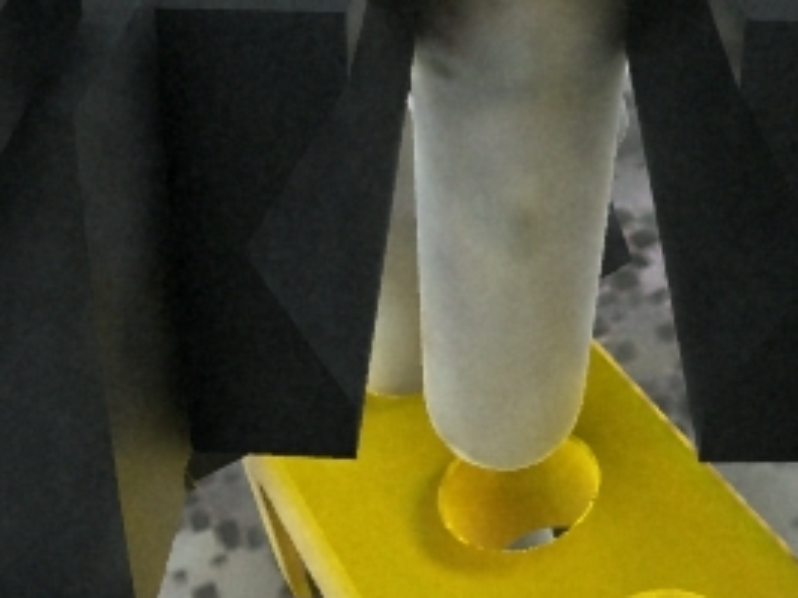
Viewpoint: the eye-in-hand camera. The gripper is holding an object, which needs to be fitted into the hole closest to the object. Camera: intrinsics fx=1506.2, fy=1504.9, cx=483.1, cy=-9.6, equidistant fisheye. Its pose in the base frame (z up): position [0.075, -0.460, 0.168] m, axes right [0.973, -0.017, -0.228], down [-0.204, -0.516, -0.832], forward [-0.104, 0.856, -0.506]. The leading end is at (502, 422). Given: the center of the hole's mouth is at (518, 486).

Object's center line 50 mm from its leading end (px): (518, 73)
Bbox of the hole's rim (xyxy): [443, 429, 595, 549]
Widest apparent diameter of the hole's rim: 156 px
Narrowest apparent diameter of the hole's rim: 115 px
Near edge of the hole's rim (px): (537, 543)
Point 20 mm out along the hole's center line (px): (472, 354)
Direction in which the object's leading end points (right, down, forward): [-0.02, 0.75, 0.66]
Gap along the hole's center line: 5 mm
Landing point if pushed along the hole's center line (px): (513, 453)
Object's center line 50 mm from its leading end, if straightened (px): (368, 21)
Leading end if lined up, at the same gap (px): (507, 455)
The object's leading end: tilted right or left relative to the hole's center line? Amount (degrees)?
Left, 11°
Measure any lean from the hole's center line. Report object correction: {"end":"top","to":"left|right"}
{"end":"top","to":"left"}
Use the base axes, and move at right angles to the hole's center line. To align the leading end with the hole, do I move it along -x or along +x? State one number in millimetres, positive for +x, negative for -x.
0
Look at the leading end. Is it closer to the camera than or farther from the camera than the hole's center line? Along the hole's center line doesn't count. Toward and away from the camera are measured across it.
Farther
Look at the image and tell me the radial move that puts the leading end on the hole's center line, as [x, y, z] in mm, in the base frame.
[0.4, -4.7, 0.0]
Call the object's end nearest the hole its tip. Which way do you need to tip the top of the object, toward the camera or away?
away
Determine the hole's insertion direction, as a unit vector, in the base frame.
[0.00, 0.00, -1.00]
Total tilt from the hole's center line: 17°
